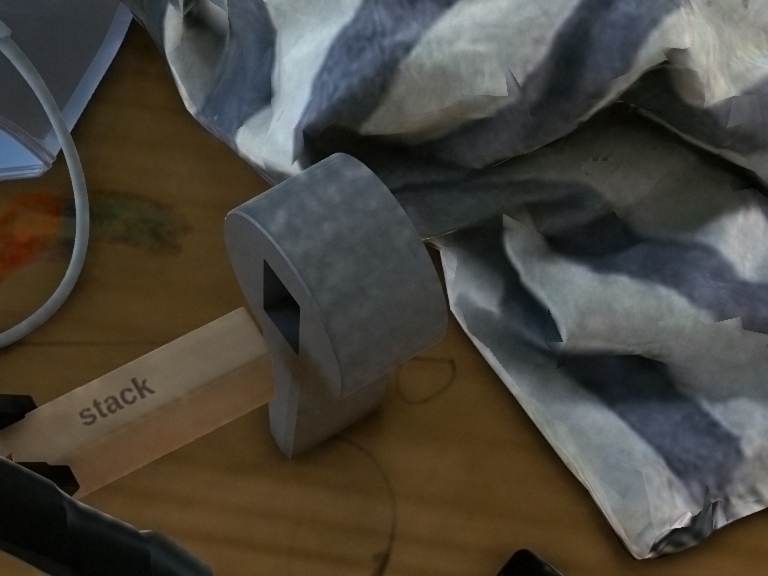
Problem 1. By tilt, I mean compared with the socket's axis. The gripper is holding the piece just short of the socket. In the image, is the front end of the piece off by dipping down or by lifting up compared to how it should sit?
down
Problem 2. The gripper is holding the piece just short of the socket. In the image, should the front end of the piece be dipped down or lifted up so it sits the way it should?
up
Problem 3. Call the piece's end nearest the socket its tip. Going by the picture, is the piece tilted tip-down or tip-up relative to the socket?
tip-down
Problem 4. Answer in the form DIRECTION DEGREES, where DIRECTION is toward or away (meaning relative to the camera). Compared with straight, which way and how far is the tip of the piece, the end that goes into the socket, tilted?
toward 4
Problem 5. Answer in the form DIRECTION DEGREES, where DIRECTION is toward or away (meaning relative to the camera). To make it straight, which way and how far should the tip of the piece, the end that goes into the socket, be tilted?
away 4
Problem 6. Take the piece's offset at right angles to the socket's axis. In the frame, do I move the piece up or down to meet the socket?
up
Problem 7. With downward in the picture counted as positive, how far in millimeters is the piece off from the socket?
+6.6 mm
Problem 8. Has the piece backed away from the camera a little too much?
Yes
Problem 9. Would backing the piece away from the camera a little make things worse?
Yes
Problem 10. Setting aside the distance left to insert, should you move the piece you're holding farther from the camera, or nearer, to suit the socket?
Nearer
